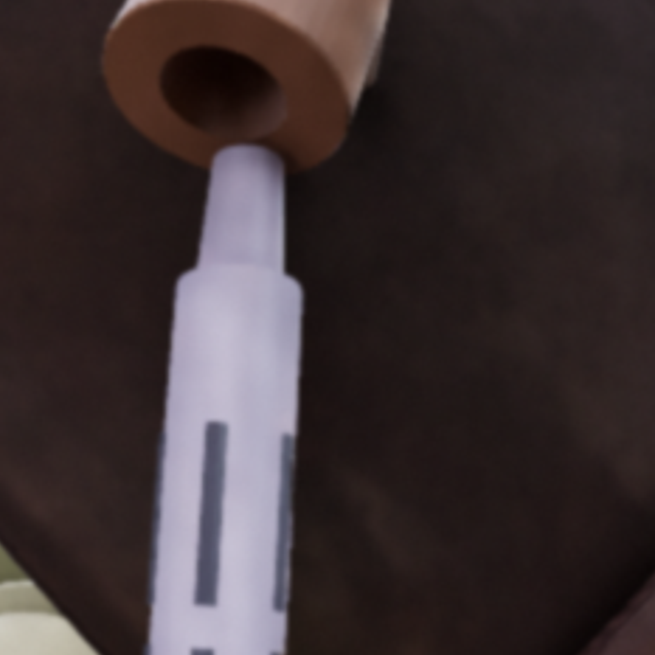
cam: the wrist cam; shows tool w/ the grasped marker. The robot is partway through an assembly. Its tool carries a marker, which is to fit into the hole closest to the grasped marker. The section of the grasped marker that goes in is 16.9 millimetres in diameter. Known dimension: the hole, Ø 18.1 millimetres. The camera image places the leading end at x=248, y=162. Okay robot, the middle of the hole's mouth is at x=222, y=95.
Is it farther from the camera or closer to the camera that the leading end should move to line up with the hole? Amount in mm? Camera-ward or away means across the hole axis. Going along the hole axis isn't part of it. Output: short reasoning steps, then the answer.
Leading end at x=248, y=162, hole at x=222, y=95
Gap along the axis ≈ 1.8 mm
Pushed straight in, it lands at x=251, y=153
Its miss has a component of 43.7 px farther from the camera
Scale that way ≈ 4.5 px/mm
Offset = 43.7 / 4.5 = 9.7 mm
Answer: 9.7 mm closer
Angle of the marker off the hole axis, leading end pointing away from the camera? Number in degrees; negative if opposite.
-6
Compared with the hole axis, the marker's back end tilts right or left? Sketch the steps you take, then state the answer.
Leading end at x=248, y=162
50 mm back along its center line: x=225, y=507
If it were straight, that would be at x=130, y=476
The difference has a component of 104.2 px right
At about 8.03 px/mm, that's 104.2 / 8.03 = 13.0 mm
Its back end leans asin(13.0 / 50) = 15° that way, so its leading end points left
Answer: Right
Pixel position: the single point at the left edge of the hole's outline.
x=159, y=71
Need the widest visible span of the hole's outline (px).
134
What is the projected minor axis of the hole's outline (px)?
87
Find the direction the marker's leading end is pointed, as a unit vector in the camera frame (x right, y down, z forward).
[0.06, -0.99, 0.15]
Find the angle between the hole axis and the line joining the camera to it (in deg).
49
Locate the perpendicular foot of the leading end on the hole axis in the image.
x=218, y=104
